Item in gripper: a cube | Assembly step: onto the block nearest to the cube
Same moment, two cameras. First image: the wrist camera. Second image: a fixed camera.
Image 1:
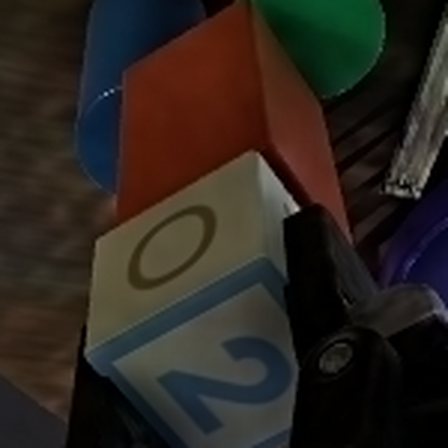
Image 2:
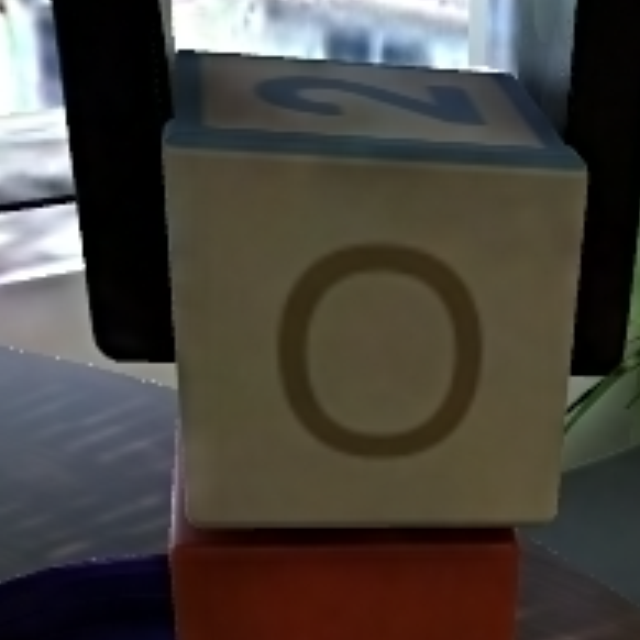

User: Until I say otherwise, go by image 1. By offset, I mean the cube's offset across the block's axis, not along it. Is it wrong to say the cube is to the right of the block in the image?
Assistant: Yes
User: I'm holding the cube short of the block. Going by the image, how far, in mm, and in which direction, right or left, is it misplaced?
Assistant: 2 mm, left
